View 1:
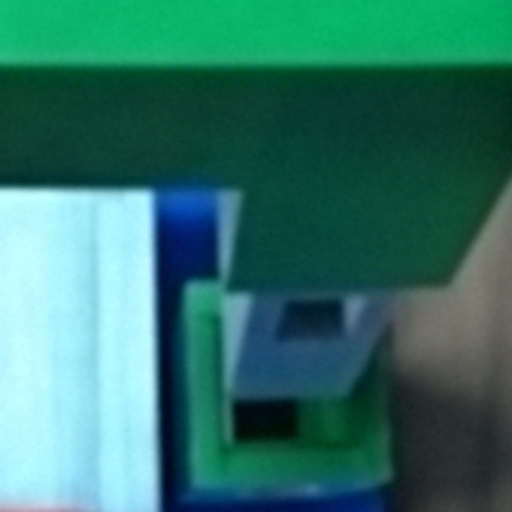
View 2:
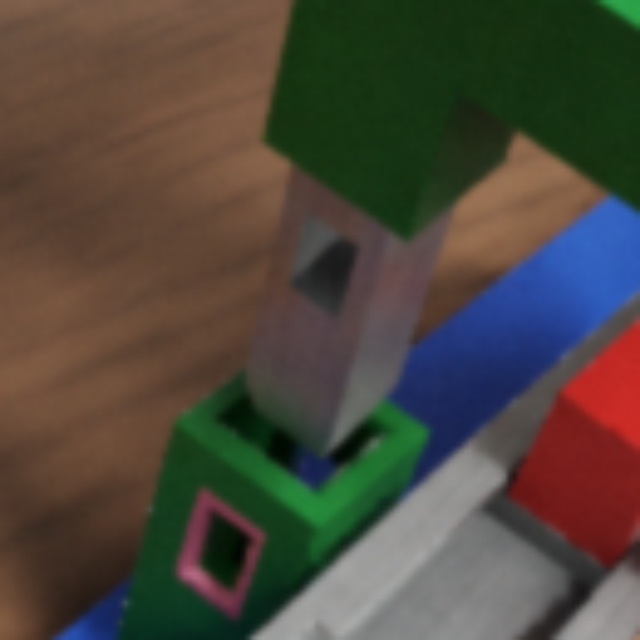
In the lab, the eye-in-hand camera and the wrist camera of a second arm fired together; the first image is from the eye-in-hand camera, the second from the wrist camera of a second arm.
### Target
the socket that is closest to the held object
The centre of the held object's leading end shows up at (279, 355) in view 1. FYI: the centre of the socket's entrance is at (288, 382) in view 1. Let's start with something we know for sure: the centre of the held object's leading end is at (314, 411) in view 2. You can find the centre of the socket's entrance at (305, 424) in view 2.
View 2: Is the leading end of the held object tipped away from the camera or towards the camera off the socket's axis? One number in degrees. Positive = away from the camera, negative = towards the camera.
9
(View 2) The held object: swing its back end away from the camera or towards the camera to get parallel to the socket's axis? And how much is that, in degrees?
9 deg away
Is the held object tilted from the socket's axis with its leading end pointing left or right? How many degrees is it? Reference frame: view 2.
3 deg right
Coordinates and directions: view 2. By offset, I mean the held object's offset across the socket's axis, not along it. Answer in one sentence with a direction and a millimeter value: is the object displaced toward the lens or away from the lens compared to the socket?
It is displaced 3.1 mm toward the lens.
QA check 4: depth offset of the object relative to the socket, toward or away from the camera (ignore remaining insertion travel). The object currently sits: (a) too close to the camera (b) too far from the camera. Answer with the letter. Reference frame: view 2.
a
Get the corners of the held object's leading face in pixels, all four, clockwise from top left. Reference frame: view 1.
(228, 311), (324, 308), (331, 399), (232, 402)
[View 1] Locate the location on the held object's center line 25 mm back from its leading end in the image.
(303, 282)
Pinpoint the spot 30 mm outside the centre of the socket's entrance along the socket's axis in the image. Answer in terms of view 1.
(323, 346)
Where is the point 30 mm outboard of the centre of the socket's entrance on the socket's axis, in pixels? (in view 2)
(369, 251)
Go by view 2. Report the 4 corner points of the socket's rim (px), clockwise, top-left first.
(219, 418), (294, 362), (389, 430), (317, 491)
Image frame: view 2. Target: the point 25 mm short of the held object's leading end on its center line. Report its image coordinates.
(348, 280)
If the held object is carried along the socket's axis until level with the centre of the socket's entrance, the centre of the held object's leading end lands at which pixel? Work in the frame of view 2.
(303, 441)
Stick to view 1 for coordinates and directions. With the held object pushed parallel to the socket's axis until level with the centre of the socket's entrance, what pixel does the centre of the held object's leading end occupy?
(274, 361)
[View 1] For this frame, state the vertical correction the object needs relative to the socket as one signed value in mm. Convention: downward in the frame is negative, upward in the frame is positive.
-2.6 mm
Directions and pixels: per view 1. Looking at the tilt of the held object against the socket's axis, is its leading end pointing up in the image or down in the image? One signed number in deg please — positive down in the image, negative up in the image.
10
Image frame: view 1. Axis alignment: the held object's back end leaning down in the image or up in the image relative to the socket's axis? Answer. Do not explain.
Up
